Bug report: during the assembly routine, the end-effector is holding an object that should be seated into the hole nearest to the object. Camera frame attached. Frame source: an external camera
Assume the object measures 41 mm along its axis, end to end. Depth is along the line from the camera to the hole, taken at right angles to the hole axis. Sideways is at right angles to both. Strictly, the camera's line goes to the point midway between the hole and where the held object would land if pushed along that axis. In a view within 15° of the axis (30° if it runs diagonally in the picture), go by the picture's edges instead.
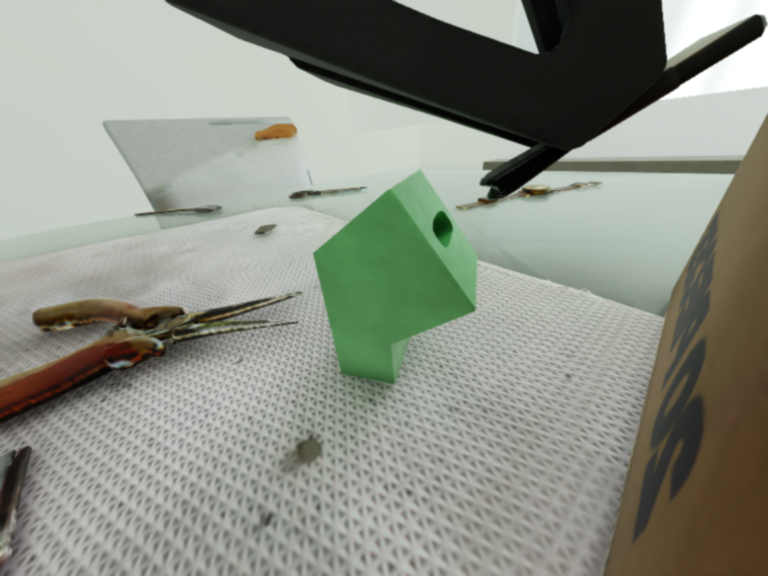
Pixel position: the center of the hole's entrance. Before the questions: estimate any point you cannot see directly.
[443, 226]
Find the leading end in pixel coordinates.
[483, 191]
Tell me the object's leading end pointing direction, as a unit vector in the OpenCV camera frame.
[-0.76, 0.41, 0.50]
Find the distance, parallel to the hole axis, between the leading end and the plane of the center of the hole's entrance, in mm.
15 mm
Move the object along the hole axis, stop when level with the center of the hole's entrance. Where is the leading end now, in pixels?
[430, 225]
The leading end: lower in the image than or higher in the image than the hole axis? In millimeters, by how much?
2 mm higher
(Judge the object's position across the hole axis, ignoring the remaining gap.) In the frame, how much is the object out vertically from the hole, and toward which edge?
2 mm, toward the top edge
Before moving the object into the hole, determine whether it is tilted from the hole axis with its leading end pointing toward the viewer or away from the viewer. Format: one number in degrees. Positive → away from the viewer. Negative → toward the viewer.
-2.8
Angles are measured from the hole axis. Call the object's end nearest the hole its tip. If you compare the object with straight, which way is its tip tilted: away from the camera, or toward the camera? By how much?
Toward the camera, 2.8 degrees
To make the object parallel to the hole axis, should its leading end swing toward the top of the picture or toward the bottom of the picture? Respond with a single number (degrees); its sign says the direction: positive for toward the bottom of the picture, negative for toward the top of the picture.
1.2
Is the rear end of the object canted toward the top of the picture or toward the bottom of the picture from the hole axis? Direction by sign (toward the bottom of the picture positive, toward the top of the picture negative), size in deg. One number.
1.2
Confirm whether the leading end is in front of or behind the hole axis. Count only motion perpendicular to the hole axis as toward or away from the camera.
in front
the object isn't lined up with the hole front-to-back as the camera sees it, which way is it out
forward, toward the camera
